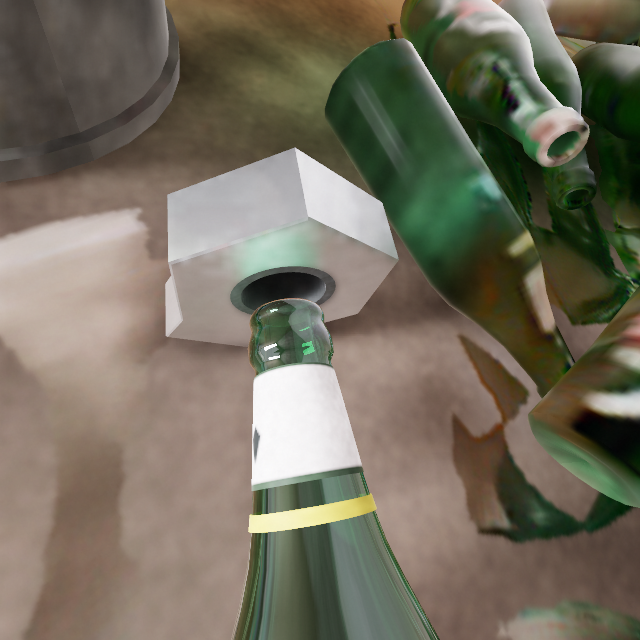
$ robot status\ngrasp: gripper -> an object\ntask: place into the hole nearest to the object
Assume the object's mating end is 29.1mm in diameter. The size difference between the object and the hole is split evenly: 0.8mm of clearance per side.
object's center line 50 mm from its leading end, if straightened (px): (307,460)
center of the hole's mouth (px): (284,294)
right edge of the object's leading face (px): (321,309)
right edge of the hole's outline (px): (326,288)
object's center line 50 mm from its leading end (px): (305,460)
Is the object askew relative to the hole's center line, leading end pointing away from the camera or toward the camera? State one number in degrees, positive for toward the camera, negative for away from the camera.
-1
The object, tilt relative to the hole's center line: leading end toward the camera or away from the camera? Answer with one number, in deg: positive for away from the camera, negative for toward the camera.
1
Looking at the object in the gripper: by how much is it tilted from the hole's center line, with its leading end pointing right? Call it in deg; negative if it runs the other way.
1
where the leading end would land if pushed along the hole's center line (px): (283,298)
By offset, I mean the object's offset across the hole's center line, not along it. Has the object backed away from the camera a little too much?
Yes
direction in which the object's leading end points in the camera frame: [-0.16, -0.90, 0.40]
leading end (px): (286,314)
